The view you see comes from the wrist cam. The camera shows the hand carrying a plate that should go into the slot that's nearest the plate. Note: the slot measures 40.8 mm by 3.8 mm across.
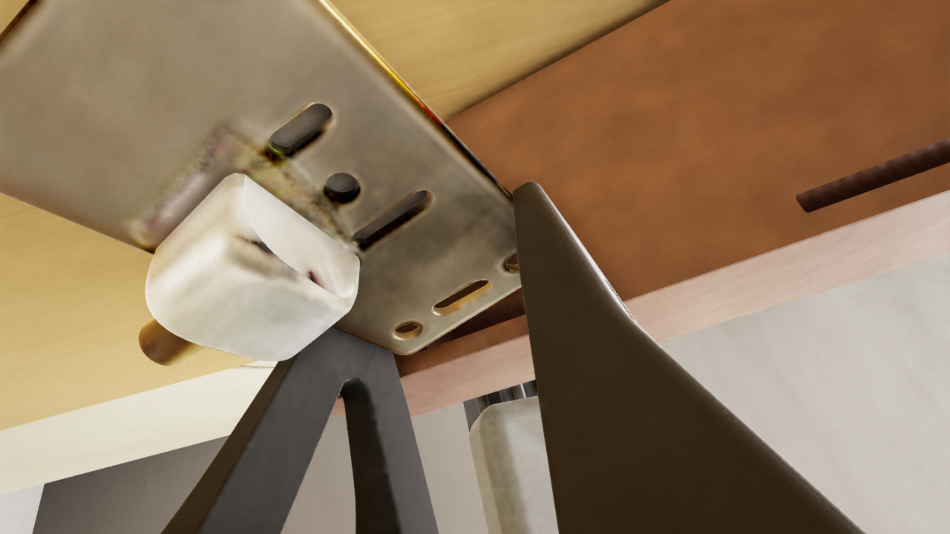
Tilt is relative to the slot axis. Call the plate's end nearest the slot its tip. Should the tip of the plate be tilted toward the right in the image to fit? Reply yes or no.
no
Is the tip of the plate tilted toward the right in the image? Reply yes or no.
yes
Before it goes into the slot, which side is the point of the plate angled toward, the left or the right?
It's angled toward the right.
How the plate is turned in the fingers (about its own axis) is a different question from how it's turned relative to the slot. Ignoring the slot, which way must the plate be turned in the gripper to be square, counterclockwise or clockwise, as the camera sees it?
It must be turned clockwise in the gripper.
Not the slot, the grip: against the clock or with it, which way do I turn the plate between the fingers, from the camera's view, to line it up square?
with
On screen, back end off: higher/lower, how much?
Higher, 6°
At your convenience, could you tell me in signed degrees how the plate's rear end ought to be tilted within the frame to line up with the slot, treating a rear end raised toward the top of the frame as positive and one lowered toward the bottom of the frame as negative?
-6°
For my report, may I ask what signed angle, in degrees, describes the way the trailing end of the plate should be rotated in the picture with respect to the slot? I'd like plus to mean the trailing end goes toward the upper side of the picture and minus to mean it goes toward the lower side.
-6°
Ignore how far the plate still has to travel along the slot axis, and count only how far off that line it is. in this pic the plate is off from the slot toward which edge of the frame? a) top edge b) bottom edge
b
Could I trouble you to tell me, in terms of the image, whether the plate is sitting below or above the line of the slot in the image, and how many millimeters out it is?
Below, 1.0 mm
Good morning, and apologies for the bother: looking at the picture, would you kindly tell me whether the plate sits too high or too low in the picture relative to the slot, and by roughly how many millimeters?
Too low, by 1.0 mm
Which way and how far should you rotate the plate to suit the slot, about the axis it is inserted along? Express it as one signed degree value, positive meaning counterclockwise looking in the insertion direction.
-8°
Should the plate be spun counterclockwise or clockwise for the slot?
Clockwise
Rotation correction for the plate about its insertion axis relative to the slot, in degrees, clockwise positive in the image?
+8
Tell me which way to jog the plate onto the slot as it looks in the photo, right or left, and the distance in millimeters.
Left, 2.1 millimeters
